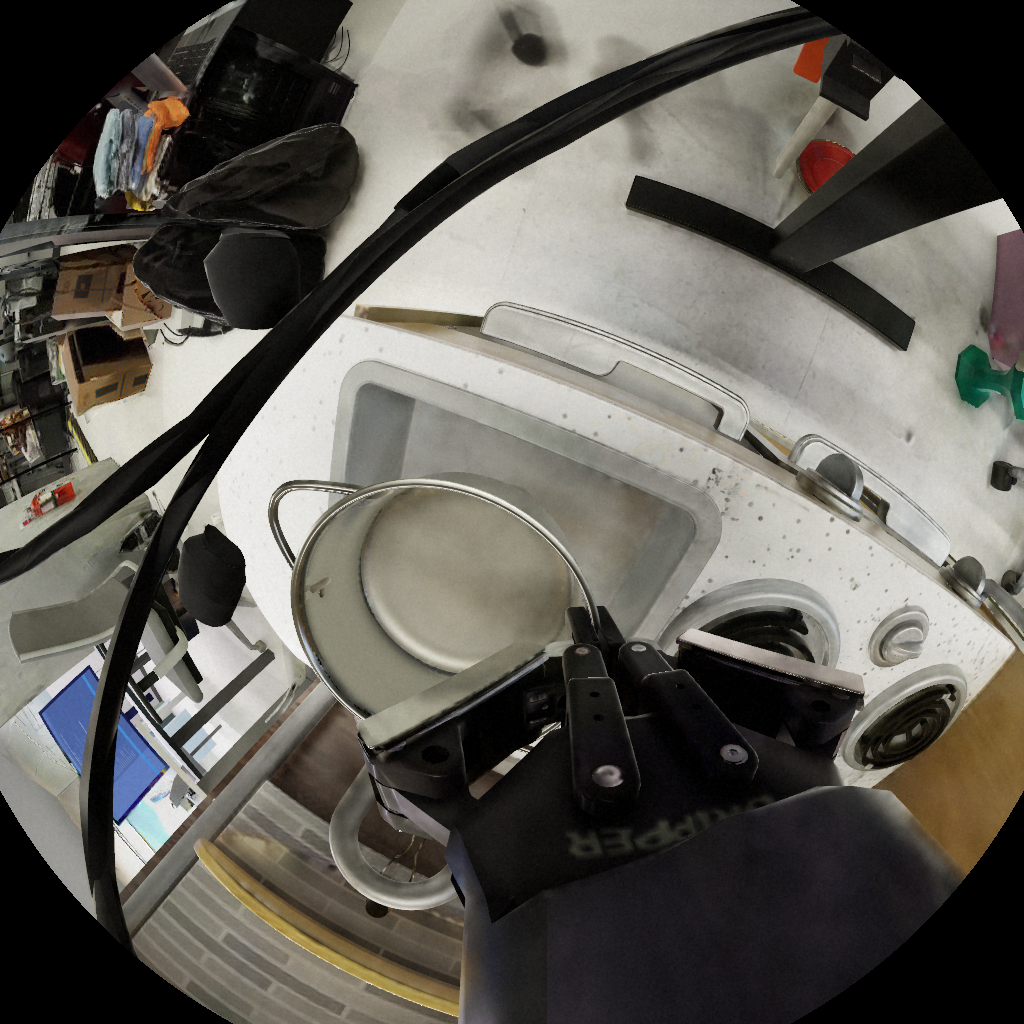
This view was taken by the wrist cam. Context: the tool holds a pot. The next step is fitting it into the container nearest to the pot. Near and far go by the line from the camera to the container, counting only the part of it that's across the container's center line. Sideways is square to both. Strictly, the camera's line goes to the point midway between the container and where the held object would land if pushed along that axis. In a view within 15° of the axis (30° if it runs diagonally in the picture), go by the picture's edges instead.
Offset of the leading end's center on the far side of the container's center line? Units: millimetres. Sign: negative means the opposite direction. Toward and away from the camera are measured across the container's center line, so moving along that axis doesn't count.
-14.0

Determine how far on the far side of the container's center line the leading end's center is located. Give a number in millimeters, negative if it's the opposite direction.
-14.0

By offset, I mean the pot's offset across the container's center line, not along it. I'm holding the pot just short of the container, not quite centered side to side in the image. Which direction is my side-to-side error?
Rightward.

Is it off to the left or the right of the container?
right

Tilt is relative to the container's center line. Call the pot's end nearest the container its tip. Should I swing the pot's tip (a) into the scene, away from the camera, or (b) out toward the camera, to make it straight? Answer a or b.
b

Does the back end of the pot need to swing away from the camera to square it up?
Yes

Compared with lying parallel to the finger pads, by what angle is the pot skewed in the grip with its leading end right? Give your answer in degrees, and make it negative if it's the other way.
5.7

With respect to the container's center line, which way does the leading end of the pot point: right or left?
left

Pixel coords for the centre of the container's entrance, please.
(480, 550)

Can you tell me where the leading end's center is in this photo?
(464, 581)

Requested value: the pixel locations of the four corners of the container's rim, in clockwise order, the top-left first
(357, 377), (704, 519), (591, 692), (337, 565)

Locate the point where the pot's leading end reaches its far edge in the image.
(415, 643)

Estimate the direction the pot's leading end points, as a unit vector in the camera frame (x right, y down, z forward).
[0.10, -0.24, 0.96]

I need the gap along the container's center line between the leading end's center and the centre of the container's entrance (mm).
48.5 mm

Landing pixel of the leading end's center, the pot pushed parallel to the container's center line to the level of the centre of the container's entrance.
(496, 540)

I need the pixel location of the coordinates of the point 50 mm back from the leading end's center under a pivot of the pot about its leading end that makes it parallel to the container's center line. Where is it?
(416, 641)
